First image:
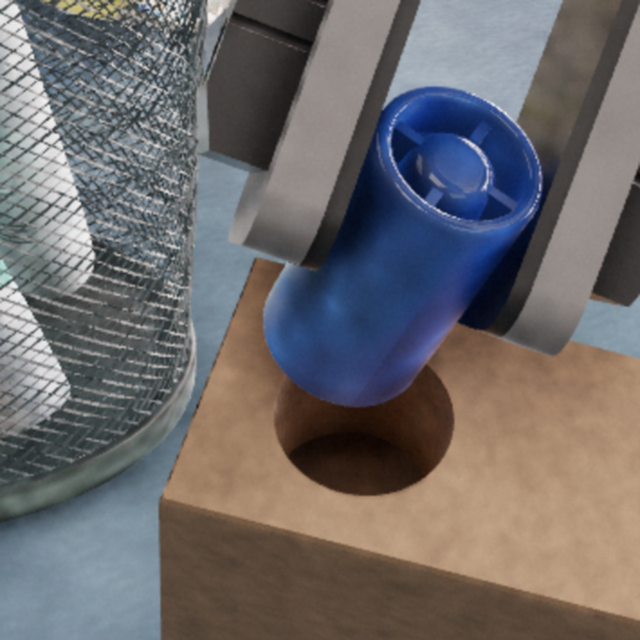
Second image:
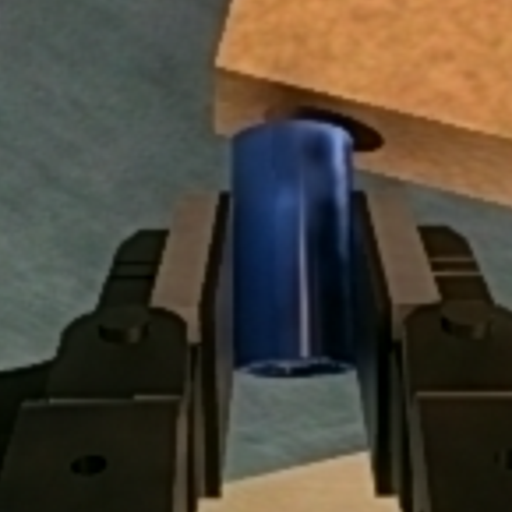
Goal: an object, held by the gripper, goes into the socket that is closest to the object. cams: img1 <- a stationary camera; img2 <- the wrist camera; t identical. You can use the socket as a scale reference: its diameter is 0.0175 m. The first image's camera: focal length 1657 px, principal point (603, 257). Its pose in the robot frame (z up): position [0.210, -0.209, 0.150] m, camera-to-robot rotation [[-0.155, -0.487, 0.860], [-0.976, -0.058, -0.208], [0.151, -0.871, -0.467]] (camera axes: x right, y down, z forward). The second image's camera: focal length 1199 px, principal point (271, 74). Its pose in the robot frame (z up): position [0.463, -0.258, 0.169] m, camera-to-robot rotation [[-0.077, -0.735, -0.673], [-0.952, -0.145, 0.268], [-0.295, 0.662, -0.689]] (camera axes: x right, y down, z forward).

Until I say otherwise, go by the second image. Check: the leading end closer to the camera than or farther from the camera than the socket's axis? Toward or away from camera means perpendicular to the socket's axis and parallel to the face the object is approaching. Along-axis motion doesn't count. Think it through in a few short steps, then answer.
The second image: leading end at (289, 139), socket at (322, 130)
The first image: leading end at (343, 333), socket at (364, 415)
Let g be the gap along the axis, d the offset away from the second image's camera, and s the offset to the right in the second image
s ≈ -4.0 mm
In the second image it looks 2.3 mm out along the axis: 0.95 g + 0.31 d = 2.3
In the first image it looks 7.5 mm out along the axis: 0.52 g - 0.85 d - 0.09 s = 7.5
Solving: g = 4.3 mm, d = -5.8 mm
Final answer: Closer
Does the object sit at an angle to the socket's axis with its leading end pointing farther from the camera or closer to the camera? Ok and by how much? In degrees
Farther, 1 degree
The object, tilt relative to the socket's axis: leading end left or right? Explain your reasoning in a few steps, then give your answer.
Leading end at (289, 139)
30 mm back along its center line: (295, 369)
If it were straight, that would be at (234, 362)
The difference has a component of 60.9 px right
At about 8.03 px/mm, that's 60.9 / 8.03 = 7.6 mm
Its tail end leans asin(7.6 / 30) = 15° that way, so its leading end points left
Final answer: Left
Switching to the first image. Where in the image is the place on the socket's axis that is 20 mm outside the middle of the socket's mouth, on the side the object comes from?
(385, 298)
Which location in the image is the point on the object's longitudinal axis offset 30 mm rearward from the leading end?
(461, 159)
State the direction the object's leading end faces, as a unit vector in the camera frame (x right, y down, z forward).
[-0.44, 0.52, 0.73]
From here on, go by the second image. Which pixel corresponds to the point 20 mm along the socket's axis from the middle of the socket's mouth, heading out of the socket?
(289, 268)
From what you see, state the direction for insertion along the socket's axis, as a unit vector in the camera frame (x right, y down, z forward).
[0.24, -0.91, 0.34]
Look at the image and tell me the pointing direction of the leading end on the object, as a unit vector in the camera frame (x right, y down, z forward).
[-0.02, -0.93, 0.36]
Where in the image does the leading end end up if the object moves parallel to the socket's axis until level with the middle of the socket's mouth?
(297, 110)
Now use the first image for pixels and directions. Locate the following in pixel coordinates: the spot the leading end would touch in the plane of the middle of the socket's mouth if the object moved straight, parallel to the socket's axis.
(340, 357)
